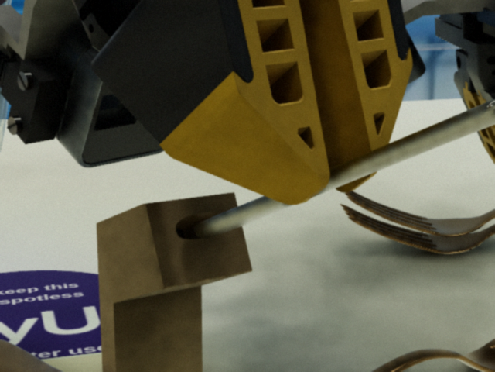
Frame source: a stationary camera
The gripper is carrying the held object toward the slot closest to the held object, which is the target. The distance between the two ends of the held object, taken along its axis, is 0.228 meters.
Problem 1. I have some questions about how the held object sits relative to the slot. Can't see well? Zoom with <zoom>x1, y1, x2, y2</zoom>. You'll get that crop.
<zoom>120, 140, 280, 300</zoom>
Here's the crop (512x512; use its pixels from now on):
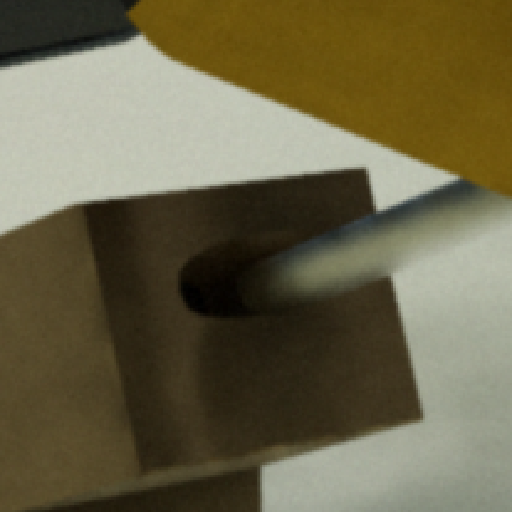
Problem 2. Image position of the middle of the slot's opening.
(261, 273)
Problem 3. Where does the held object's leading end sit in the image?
(272, 290)
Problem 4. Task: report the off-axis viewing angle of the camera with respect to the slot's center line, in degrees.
39°
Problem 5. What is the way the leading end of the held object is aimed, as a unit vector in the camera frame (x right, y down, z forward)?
[-0.61, 0.27, 0.74]
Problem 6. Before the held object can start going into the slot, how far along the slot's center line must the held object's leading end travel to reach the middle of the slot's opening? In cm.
0.1 cm
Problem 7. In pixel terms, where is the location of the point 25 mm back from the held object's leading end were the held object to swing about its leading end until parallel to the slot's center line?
(439, 231)
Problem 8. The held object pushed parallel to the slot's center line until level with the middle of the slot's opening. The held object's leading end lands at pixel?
(266, 292)
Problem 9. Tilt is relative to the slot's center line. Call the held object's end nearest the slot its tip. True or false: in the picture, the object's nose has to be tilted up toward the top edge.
True
